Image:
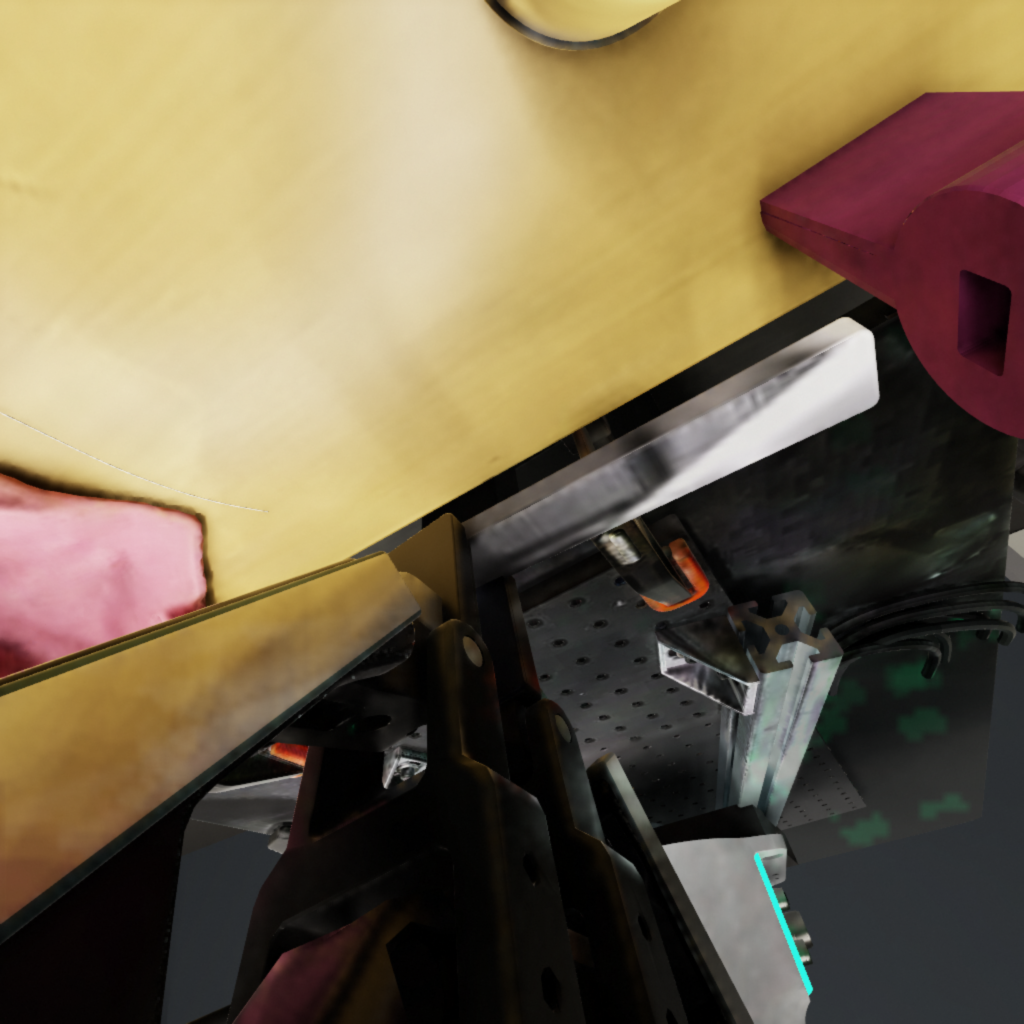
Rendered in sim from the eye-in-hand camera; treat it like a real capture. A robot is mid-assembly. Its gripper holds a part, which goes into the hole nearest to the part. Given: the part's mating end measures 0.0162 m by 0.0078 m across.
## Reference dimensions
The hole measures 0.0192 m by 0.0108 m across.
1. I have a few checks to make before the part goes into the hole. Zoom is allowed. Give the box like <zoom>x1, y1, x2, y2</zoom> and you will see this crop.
<zoom>404, 0, 1024, 620</zoom>
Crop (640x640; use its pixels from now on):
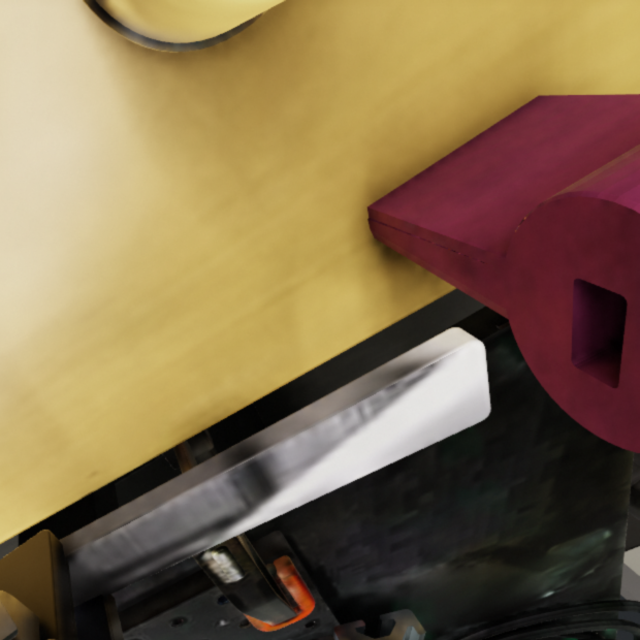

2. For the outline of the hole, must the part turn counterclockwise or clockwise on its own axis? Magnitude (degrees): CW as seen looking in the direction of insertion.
5° clockwise

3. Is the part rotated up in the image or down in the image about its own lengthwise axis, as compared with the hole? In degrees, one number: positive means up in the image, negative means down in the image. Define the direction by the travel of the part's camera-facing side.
5

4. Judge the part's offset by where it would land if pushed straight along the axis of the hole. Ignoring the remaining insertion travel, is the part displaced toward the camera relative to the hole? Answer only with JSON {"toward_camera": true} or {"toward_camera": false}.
{"toward_camera": true}

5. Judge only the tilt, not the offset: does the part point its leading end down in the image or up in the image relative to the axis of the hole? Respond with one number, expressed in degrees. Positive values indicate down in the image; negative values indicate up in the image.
1

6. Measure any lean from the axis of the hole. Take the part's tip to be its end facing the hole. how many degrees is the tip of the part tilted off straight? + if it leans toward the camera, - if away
+3°

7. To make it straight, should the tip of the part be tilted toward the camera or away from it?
The tip should be tilted 3° away from the camera.

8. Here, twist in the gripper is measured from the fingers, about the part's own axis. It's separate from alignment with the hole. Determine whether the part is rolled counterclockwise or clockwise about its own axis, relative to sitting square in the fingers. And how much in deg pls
2° clockwise
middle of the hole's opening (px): (596, 334)
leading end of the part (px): (480, 367)
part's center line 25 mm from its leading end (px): (335, 439)
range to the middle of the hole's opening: 12.7 cm
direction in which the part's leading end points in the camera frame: [0.83, -0.43, -0.35]
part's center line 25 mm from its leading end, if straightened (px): (337, 441)
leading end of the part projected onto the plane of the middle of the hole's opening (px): (614, 297)
